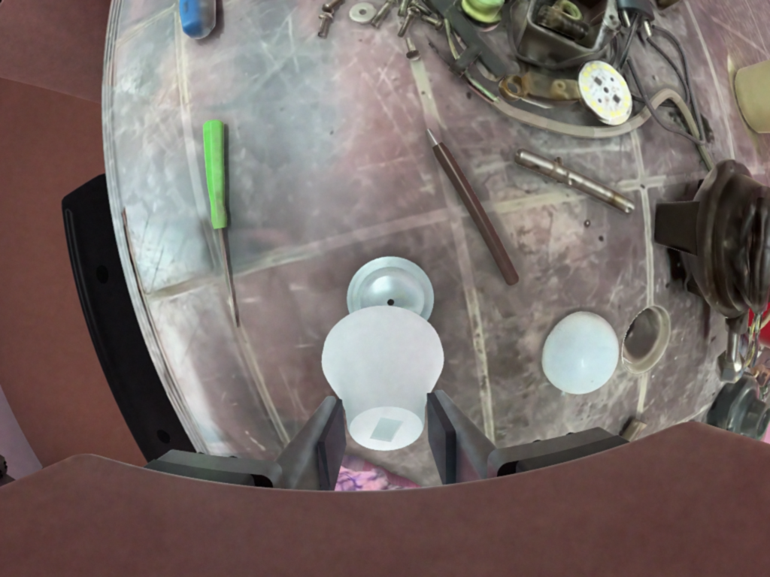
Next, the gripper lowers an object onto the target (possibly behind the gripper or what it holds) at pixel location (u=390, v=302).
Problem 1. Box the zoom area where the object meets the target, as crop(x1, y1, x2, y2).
crop(270, 270, 490, 490)
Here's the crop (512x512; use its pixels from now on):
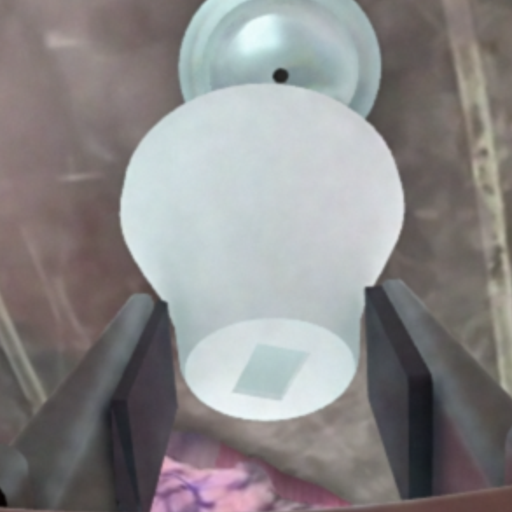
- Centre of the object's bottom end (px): (261, 198)
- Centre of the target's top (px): (280, 76)
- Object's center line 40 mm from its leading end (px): (268, 342)
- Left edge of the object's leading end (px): (126, 202)
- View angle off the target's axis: 16°
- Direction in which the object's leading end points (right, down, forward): [-0.04, -0.46, 0.89]
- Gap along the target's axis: 30.9 mm
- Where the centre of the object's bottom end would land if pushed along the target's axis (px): (261, 146)
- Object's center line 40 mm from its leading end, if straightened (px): (261, 297)
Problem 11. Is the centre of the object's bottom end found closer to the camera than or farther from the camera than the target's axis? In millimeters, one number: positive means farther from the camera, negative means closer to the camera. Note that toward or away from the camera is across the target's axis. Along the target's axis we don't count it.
18.0
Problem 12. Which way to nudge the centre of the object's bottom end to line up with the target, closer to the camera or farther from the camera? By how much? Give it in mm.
Closer, 18.0 mm
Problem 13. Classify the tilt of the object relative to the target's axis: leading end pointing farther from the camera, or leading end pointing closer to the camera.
Closer
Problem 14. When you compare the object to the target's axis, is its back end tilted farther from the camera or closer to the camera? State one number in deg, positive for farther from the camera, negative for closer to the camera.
15
